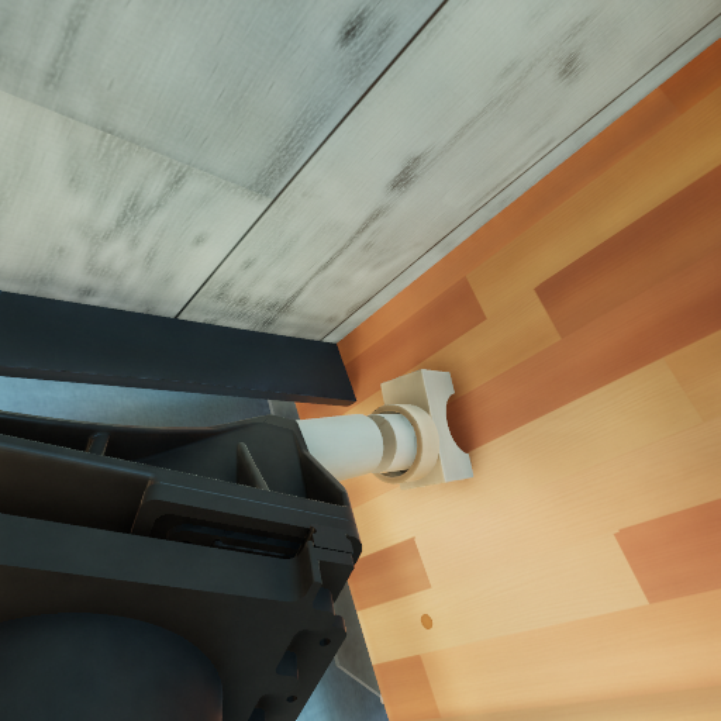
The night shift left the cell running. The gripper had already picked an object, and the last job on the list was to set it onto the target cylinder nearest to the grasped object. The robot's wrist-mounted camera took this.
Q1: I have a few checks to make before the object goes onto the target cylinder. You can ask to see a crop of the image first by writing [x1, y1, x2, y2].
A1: [280, 360, 430, 510]
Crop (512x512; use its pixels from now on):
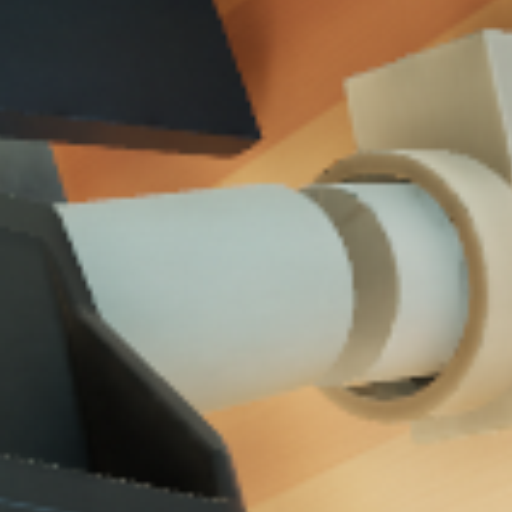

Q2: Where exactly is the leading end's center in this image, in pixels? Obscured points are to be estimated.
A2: (273, 286)

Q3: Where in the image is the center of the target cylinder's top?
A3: (320, 285)

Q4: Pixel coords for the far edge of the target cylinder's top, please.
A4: (245, 290)

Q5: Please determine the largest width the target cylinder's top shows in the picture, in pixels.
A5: 205 px

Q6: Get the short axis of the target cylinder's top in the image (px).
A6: 152 px

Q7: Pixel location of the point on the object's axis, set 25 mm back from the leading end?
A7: (146, 309)

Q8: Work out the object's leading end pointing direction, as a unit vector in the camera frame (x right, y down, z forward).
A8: [0.65, 0.01, 0.76]

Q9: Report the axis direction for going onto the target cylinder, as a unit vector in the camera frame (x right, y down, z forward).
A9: [0.67, 0.08, 0.74]

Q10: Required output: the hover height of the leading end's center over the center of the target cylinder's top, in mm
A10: 9.4 mm

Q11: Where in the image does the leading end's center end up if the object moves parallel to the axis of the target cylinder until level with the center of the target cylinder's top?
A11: (317, 283)

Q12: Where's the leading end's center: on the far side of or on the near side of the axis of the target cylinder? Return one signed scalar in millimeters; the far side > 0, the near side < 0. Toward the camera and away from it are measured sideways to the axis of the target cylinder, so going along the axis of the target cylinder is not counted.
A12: 0.5

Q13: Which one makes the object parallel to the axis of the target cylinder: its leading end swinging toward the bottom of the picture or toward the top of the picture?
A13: Down

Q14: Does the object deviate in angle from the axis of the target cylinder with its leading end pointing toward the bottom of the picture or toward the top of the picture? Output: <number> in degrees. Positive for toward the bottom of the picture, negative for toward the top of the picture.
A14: -4

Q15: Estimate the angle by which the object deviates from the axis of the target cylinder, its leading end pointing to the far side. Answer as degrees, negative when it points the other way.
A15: 1
